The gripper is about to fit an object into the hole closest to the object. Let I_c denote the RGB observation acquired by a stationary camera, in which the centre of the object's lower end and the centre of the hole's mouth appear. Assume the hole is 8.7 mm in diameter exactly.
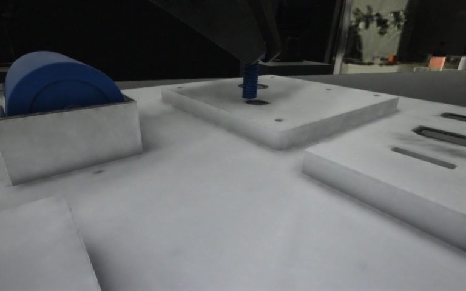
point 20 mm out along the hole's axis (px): [258, 64]
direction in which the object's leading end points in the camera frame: [-0.04, 0.92, 0.38]
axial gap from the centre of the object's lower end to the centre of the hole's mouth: 2.5 mm
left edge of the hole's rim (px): [248, 102]
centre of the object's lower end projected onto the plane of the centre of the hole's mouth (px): [249, 101]
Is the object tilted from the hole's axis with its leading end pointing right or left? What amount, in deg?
left, 1 deg
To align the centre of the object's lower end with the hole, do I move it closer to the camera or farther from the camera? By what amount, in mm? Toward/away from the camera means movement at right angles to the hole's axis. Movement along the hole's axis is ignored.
Can't tell exactly from this view: probably between 5.0 mm closer and 5.0 mm farther. I'd look again from closer, or from another side.
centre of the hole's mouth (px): [256, 102]
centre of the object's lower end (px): [249, 97]
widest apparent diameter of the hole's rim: 16 px
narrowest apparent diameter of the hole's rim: 4 px
